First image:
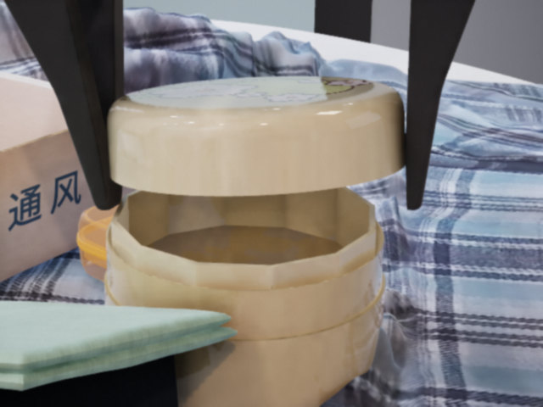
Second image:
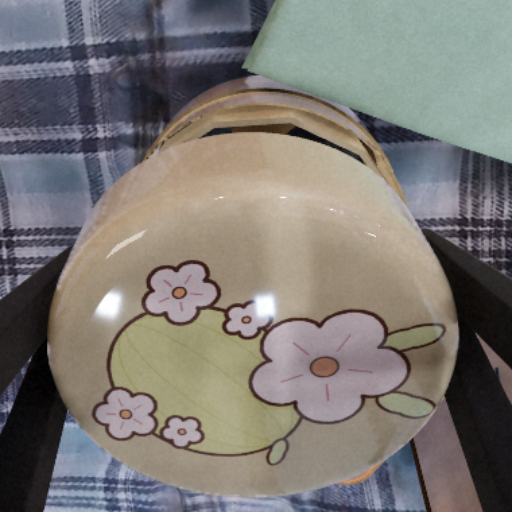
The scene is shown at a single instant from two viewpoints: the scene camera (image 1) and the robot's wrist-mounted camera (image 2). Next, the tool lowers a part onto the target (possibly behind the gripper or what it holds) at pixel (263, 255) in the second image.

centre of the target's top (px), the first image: [245, 213]
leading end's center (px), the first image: [258, 166]
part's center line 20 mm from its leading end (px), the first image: [254, 87]
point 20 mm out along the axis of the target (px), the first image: [246, 139]
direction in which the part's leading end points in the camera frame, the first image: [0.04, 0.98, 0.21]
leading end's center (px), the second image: [248, 291]
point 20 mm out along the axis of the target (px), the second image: [261, 310]
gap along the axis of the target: 12.7 mm
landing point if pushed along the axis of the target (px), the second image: [251, 258]
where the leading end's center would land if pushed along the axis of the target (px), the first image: [257, 212]
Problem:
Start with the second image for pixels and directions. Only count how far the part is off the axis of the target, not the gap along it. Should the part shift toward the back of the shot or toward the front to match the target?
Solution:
Toward the front
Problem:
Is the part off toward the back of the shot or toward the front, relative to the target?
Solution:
Toward the back
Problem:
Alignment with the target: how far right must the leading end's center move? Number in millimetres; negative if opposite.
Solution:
2.8
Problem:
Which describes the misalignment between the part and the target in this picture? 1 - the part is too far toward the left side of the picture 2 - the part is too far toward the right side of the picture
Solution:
1
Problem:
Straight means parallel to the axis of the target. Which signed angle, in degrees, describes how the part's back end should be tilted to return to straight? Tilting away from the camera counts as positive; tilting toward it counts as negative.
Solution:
-9°
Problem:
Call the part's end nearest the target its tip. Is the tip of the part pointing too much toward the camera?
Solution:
Yes
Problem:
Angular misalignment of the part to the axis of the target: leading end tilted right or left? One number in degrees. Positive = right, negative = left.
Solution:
-5
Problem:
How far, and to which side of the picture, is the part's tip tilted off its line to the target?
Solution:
5° to the left
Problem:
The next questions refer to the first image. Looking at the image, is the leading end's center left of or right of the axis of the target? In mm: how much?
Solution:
right, 3.0 mm
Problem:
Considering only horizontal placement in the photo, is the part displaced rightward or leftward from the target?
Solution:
It's displaced rightward.
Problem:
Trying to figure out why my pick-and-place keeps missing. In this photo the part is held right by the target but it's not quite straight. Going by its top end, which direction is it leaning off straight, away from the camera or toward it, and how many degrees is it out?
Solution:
Away from the camera, 10°
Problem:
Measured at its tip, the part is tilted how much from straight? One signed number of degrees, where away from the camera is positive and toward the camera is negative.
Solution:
-10°
